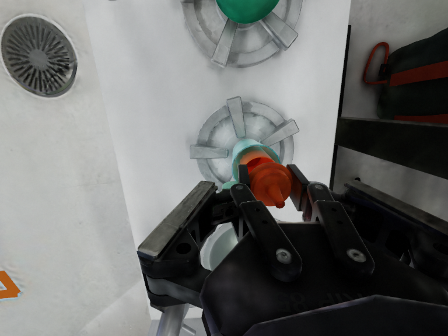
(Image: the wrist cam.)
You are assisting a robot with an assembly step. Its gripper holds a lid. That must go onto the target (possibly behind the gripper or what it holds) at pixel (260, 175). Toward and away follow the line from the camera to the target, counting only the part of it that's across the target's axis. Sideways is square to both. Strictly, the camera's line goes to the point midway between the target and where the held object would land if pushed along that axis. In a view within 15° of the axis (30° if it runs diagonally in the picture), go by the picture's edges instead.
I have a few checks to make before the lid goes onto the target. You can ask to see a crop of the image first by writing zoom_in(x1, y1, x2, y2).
zoom_in(210, 120, 310, 220)
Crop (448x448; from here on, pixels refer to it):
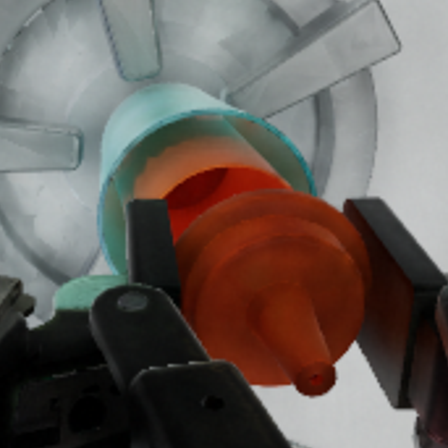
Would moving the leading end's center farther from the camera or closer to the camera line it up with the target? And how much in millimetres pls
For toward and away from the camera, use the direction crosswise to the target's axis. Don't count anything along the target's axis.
farther, 2 mm
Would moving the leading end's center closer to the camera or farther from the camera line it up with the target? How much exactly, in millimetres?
farther, 2 mm
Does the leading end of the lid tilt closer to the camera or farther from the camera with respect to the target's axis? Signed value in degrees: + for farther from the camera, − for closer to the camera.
-5
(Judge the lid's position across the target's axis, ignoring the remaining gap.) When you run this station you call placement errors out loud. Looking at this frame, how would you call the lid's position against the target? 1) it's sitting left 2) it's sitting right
2
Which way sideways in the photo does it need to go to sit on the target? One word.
left
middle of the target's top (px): (226, 247)
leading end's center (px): (264, 284)
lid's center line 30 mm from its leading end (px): (316, 380)
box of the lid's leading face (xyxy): [161, 188, 366, 372]
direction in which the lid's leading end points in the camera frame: [-0.04, -0.38, 0.93]
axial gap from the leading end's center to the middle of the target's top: 27 mm
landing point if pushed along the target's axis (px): (232, 233)
